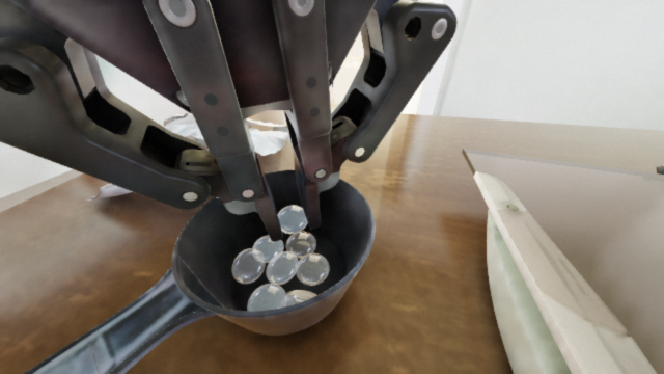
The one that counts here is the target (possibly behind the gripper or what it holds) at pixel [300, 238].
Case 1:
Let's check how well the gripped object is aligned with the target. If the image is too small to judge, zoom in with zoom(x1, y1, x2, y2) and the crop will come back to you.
zoom(260, 180, 370, 290)
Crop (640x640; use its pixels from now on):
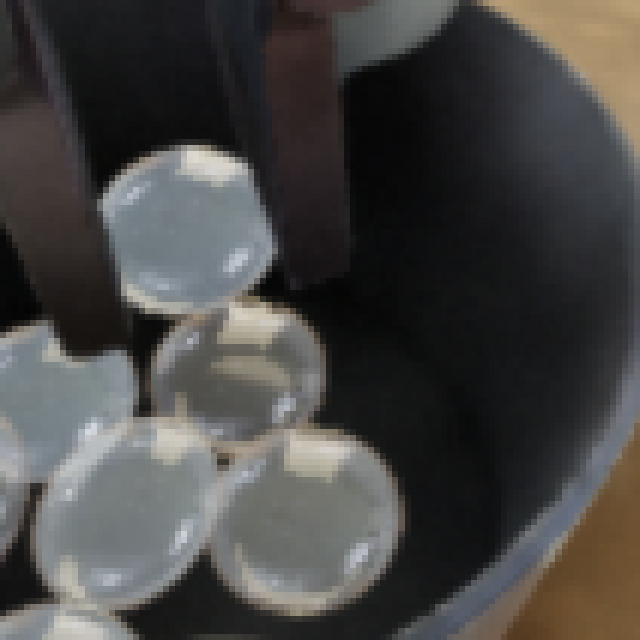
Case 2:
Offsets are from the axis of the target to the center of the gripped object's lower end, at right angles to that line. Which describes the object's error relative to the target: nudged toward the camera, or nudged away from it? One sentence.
It's nudged away from the camera.
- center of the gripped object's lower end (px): (190, 248)
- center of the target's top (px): (234, 339)
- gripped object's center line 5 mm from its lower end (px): (183, 219)
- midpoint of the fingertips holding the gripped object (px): (188, 238)
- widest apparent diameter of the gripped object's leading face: 178 px
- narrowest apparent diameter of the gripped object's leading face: 139 px
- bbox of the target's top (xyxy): [179, 299, 288, 382]
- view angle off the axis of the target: 42°
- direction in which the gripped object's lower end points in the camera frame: [0.02, 0.70, 0.71]
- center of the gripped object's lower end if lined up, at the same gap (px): (226, 268)
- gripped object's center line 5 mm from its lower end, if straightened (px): (186, 212)
